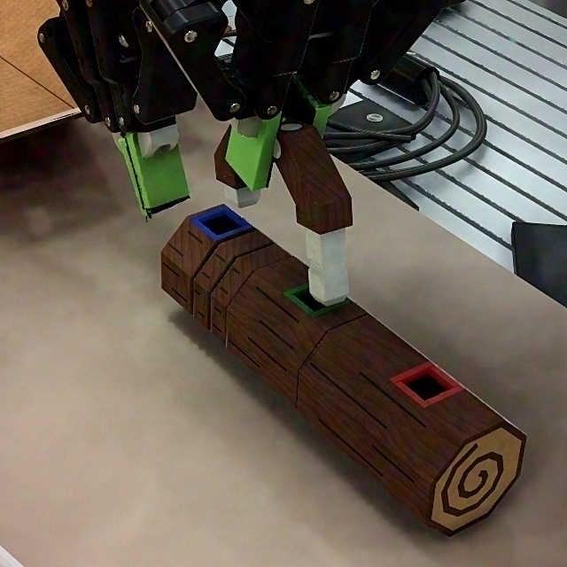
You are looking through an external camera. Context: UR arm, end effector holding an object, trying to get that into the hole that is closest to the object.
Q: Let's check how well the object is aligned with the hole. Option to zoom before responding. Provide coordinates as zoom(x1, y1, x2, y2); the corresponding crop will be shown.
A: zoom(230, 190, 420, 380)
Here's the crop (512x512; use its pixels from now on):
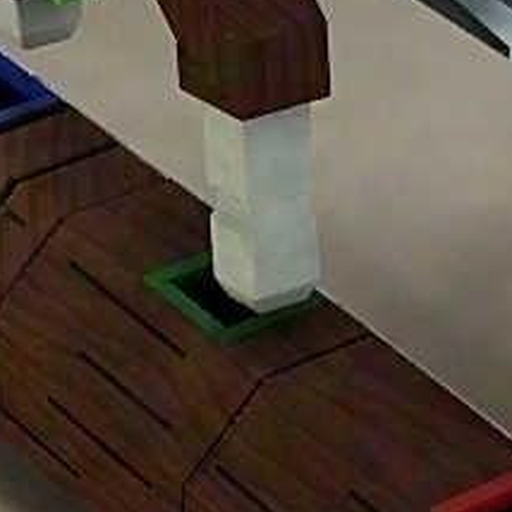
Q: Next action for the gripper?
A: Tilt the object's upper end 7 degrees right and 11 degrees towards the camera, pivoting on its bottom. Roll it 6 degrees counterclockwise, as seen from its upper end. Shift the object 5.2 mm left and 7.6 mm away from the camera. Then slide it straight in.
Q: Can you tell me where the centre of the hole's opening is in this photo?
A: (235, 288)
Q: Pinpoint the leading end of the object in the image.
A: (268, 298)
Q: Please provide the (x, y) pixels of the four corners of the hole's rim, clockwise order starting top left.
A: (171, 281), (243, 252), (299, 295), (226, 325)
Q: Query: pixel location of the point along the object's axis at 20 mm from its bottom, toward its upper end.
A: (260, 178)
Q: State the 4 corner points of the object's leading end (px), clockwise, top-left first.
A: (223, 297), (278, 280), (313, 300), (258, 318)
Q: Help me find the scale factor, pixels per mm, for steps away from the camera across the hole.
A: 3.7
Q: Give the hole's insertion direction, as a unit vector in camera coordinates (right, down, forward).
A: [-0.03, 0.82, 0.57]
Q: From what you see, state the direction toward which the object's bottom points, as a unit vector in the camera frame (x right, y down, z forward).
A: [0.07, 0.92, 0.40]
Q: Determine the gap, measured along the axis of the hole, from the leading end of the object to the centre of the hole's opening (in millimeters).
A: 3.8
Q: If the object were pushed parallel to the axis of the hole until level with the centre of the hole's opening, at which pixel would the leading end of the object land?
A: (267, 319)
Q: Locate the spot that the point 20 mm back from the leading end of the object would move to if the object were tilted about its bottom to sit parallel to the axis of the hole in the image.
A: (275, 190)
